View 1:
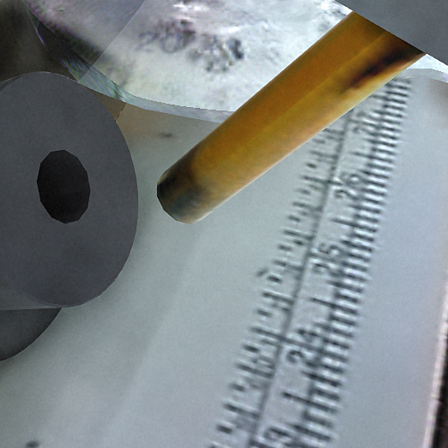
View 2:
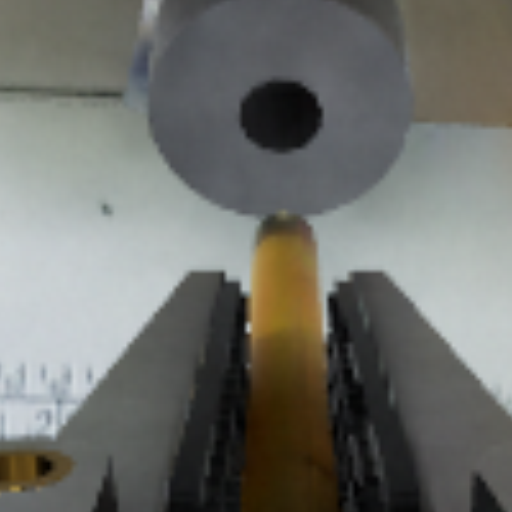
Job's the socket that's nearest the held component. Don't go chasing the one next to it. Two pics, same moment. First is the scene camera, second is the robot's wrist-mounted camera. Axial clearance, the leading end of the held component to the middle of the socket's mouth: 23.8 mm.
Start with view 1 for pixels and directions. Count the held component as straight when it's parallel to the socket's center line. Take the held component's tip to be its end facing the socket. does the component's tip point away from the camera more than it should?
yes
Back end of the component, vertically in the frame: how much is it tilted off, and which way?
19.0°, up
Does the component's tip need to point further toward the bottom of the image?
No
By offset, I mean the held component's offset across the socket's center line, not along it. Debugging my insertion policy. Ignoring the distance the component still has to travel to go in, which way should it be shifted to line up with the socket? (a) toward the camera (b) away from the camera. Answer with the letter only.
a
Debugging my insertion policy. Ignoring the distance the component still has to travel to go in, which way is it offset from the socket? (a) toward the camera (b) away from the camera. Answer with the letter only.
b
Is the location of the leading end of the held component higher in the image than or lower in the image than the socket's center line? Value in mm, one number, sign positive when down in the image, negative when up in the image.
+6.5
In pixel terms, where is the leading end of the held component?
[179, 198]
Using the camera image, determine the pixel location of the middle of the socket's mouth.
[64, 186]
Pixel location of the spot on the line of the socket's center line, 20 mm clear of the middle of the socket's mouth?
[138, 171]
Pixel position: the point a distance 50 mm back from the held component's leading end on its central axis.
[360, 54]
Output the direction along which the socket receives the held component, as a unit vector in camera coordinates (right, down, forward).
[-0.76, 0.17, 0.62]
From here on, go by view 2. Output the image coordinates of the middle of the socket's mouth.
[280, 117]
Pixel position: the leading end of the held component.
[284, 242]
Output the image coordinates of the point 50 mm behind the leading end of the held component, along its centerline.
[286, 342]
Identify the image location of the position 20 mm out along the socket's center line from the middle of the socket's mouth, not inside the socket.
[281, 187]
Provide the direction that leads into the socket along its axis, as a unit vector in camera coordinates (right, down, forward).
[-0.02, -0.83, 0.56]
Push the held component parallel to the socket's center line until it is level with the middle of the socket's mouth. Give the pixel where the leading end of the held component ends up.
[283, 157]
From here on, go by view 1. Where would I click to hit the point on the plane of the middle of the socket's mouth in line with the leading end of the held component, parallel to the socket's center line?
[90, 212]
